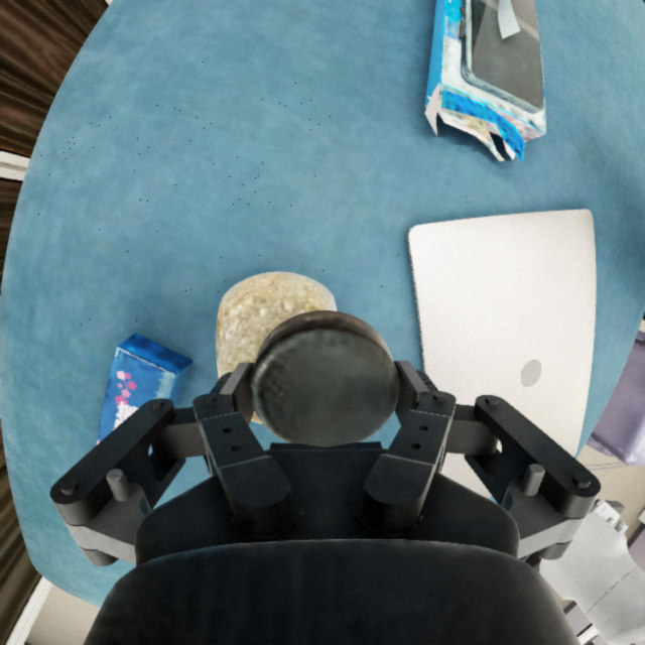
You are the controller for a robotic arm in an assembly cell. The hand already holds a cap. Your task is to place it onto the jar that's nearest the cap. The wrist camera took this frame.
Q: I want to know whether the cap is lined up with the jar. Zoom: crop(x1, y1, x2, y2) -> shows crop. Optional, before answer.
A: crop(150, 200, 520, 570)
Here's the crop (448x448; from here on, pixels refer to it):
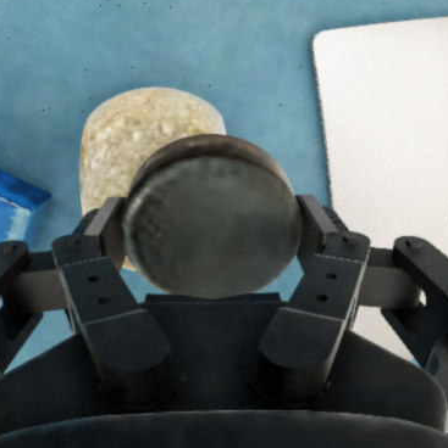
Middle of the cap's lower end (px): (210, 211)
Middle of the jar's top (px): (154, 217)
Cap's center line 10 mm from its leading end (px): (210, 225)
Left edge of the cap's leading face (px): (128, 214)
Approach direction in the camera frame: [-0.11, -0.23, 0.97]
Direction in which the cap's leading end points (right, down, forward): [0.00, -0.40, 0.92]
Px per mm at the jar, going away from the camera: 2.2
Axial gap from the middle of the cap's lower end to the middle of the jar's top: 0.0098 m
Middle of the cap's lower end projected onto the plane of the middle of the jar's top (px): (208, 202)
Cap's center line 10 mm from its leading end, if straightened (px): (213, 221)

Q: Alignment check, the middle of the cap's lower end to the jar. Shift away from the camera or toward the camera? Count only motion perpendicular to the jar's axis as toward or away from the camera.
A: Away

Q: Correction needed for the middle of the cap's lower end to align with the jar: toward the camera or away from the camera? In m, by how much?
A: Away, 0.0045 m

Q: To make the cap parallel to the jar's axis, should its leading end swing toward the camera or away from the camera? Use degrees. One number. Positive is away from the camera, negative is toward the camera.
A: 9

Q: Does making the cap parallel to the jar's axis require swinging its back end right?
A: Yes

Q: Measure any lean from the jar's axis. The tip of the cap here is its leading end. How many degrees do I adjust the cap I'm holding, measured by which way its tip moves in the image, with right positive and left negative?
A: -7°
